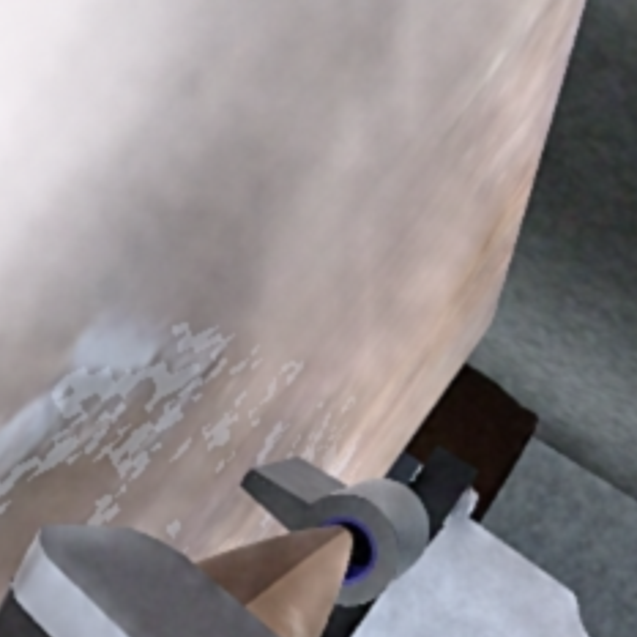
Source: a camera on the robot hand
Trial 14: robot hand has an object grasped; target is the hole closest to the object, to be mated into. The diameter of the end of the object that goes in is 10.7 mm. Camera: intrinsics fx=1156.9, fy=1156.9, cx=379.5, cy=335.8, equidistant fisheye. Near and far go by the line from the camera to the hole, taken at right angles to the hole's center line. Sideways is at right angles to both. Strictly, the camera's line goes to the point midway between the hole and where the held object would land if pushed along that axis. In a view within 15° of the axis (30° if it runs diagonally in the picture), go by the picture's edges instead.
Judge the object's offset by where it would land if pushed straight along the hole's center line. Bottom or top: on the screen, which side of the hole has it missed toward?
top
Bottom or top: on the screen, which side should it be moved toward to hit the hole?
bottom
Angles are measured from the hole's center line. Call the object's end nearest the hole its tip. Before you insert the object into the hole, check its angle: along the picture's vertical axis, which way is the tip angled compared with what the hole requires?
Up
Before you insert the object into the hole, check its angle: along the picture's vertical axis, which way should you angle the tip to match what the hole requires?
Down
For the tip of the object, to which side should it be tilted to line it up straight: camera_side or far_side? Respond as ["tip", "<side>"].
["tip", "camera_side"]
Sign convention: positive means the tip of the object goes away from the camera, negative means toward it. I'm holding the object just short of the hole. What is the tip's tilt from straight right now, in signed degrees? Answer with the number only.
2
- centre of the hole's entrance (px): (342, 550)
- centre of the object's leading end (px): (338, 539)
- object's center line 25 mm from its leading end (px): (312, 563)
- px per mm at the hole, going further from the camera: 4.6
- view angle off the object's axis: 15°
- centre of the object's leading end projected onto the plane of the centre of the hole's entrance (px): (342, 537)
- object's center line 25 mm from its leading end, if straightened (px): (304, 558)
